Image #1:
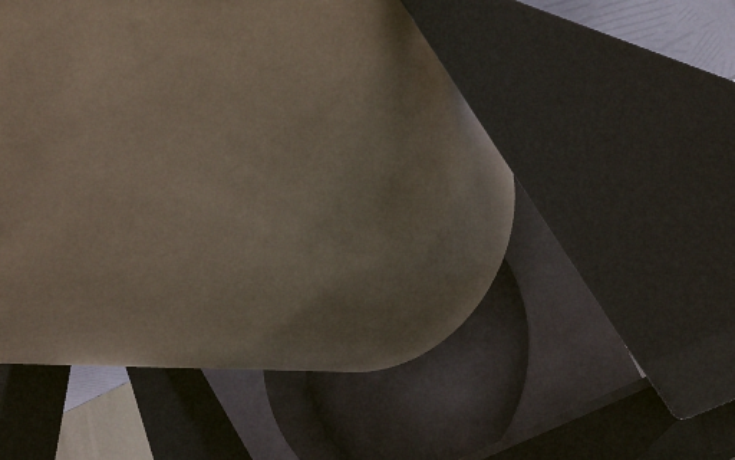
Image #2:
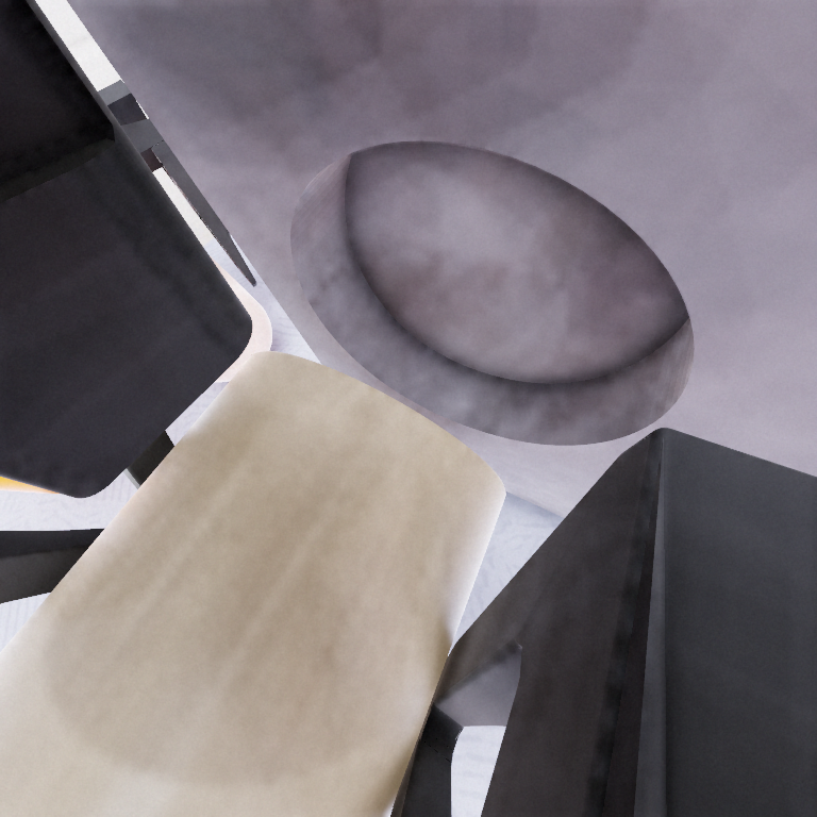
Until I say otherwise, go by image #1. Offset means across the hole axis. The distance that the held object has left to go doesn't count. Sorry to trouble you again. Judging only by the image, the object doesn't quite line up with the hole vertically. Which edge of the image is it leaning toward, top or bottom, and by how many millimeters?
Top, 28 mm
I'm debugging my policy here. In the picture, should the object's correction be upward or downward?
Downward
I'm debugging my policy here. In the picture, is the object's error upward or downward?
Upward
